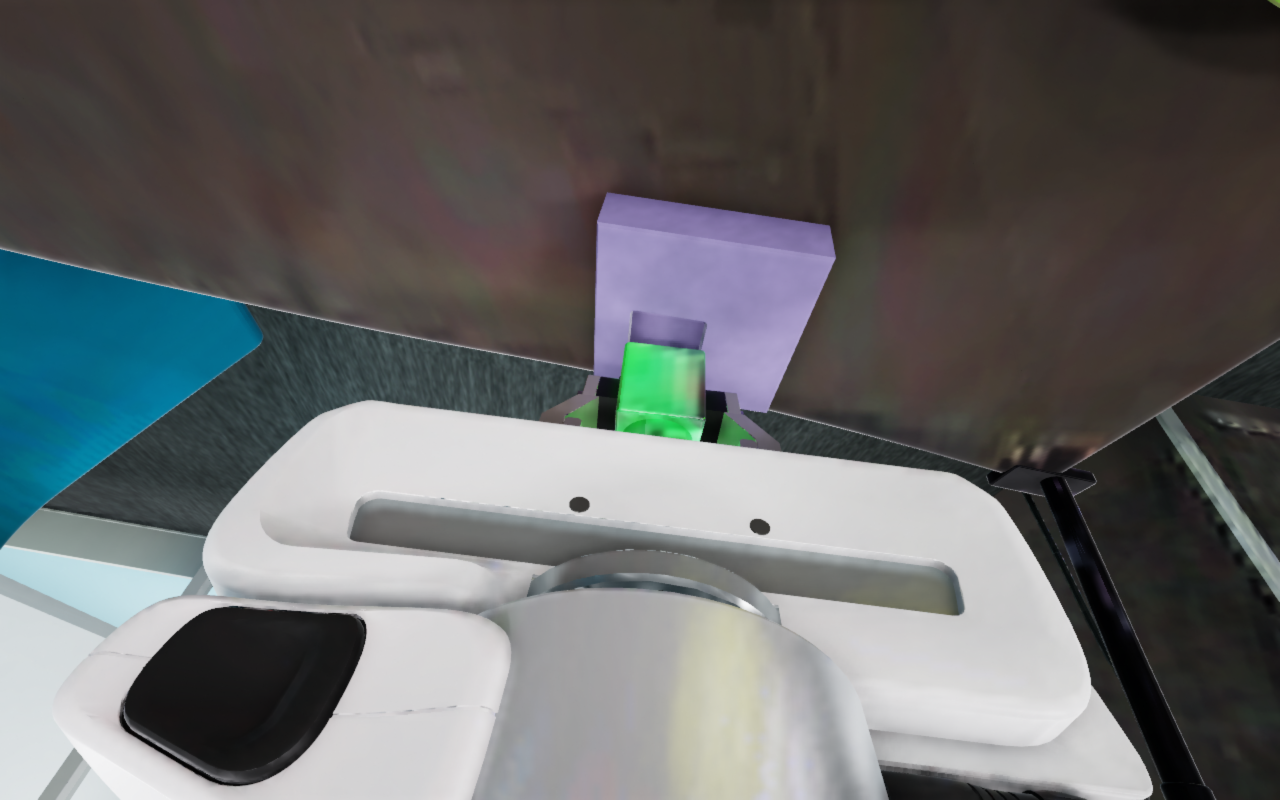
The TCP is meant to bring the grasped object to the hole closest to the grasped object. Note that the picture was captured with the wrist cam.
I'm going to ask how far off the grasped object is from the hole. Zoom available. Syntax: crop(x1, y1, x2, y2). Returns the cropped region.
crop(570, 250, 780, 460)
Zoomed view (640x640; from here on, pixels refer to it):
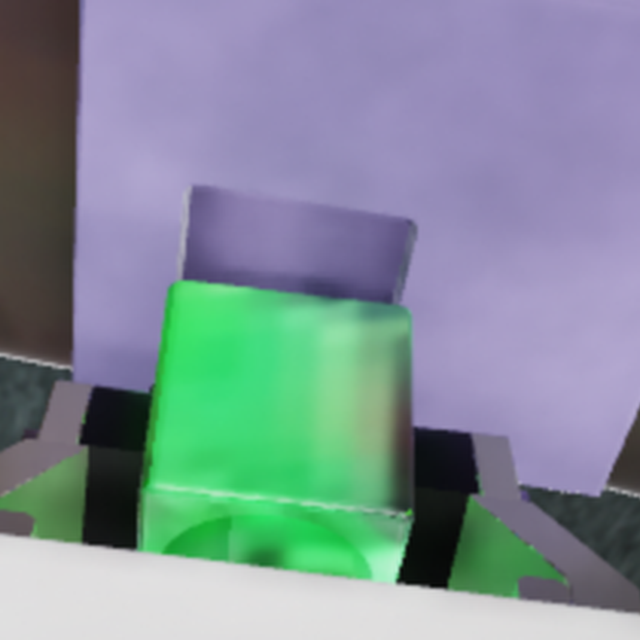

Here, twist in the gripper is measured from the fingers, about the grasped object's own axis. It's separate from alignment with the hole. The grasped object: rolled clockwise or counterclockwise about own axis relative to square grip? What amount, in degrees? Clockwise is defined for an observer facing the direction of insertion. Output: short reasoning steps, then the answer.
Across its leading end, its midline runs from [163, 358] to [395, 382]
Square in the fingers, that would run from [163, 357] to [395, 383]
So it's rolled about 1° counterclockwise
Answer: Counterclockwise, 1°

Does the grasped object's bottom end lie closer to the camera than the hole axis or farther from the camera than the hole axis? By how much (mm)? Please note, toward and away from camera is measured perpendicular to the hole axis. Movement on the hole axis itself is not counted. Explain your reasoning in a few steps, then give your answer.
Leading end at [279, 370], hole at [288, 287]
Gap along the axis ≈ 20.1 mm
Pushed straight in, it lands at [294, 270]
Its miss has a component of 17.5 px closer to the camera
Scale that way ≈ 5.0 px/mm
Offset = 17.5 / 5.0 = 3.5 mm
Answer: Closer, 3.5 mm

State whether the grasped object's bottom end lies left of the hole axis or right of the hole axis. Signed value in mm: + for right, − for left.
+0.5

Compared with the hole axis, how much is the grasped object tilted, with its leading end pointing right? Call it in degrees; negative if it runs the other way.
-3

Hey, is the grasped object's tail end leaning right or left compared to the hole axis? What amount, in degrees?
Right, 3°

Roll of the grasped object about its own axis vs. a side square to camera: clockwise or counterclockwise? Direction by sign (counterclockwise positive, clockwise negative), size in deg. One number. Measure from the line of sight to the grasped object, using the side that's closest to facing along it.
-3

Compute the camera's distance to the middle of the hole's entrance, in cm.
23.2 cm

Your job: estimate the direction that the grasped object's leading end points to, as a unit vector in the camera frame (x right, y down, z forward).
[0.08, -0.78, 0.62]

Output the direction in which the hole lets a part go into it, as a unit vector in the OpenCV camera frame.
[0.13, -0.76, 0.64]

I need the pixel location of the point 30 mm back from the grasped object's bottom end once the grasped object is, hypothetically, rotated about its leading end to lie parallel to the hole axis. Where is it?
[253, 544]
